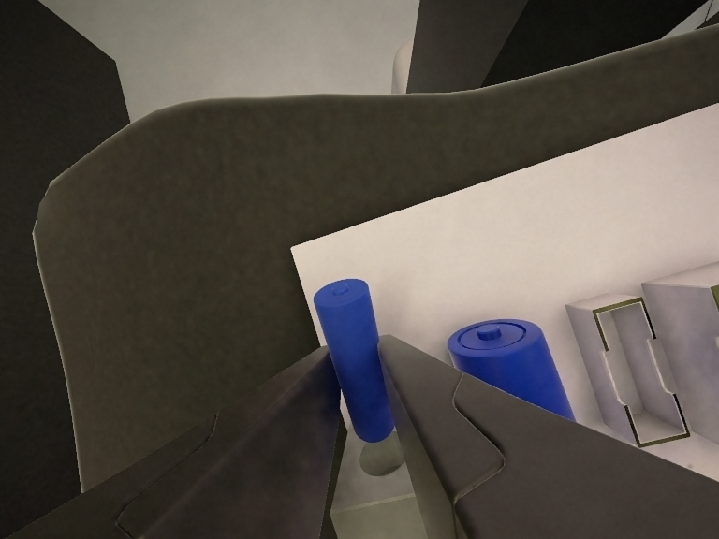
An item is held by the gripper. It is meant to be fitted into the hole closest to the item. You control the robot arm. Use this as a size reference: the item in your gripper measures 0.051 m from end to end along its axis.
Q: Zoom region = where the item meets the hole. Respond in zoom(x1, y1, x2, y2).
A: zoom(180, 239, 480, 539)
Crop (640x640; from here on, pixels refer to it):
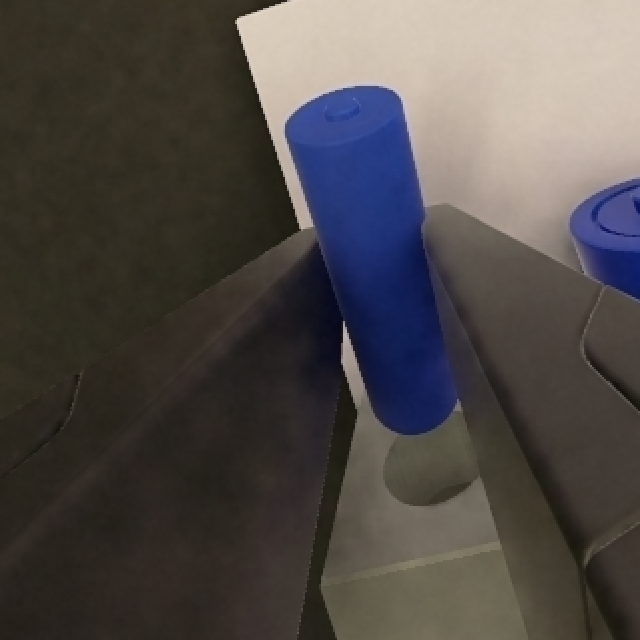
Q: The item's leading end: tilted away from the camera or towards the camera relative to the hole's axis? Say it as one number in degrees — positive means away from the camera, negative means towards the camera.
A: 23
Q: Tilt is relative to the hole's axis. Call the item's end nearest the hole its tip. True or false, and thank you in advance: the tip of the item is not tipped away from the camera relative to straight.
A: False
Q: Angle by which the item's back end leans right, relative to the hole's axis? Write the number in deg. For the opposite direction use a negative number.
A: 2
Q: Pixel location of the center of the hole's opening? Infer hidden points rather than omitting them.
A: (434, 453)
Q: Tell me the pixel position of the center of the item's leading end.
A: (414, 387)
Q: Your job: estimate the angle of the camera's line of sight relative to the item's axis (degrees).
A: 35°
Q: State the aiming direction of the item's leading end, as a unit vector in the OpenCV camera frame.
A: [0.20, 0.91, 0.36]
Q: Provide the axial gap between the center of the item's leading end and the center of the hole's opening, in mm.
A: 10.6 mm
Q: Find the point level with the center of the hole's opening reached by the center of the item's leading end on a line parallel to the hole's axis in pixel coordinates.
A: (435, 452)
